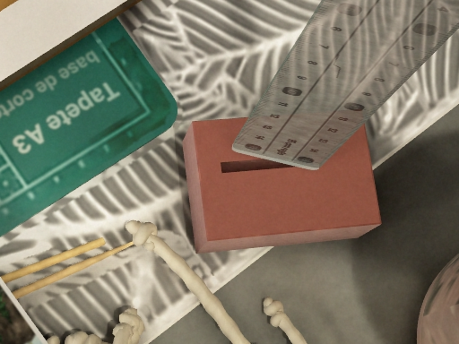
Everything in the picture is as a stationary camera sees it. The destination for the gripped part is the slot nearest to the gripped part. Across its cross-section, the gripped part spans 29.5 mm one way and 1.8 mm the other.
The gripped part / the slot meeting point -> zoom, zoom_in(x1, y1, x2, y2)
zoom_in(170, 0, 380, 210)
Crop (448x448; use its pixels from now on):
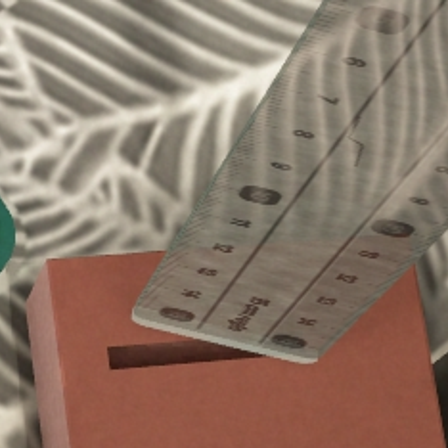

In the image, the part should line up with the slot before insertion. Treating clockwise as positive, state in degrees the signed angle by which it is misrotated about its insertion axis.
+19°

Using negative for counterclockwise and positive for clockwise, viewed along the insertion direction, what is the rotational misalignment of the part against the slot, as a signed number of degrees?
+19°

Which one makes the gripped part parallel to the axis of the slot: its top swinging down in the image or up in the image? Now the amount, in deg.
1 deg down

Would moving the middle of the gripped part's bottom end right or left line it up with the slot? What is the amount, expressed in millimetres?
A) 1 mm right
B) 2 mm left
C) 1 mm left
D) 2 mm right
B

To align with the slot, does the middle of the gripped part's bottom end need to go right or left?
Left

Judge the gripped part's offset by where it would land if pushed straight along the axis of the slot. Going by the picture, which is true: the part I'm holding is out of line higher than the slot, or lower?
higher

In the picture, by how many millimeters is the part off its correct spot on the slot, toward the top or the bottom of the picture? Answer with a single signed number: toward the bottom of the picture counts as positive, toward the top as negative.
-1 mm

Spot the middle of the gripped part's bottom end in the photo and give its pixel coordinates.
[221, 338]

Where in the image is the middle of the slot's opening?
[207, 350]

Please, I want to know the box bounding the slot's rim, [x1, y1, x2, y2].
[107, 331, 305, 370]

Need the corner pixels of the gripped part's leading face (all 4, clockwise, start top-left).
[133, 311], [310, 354], [308, 365], [130, 322]

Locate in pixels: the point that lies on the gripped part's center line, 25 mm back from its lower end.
[261, 288]

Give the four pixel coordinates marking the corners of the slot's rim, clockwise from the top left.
[107, 347], [302, 331], [305, 353], [110, 370]

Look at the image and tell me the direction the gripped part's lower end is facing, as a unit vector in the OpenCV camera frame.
[-0.18, 0.27, 0.95]

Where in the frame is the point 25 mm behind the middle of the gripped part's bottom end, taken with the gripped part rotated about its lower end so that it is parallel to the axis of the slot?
[260, 293]

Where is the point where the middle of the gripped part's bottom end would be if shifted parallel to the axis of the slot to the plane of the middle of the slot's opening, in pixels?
[217, 343]
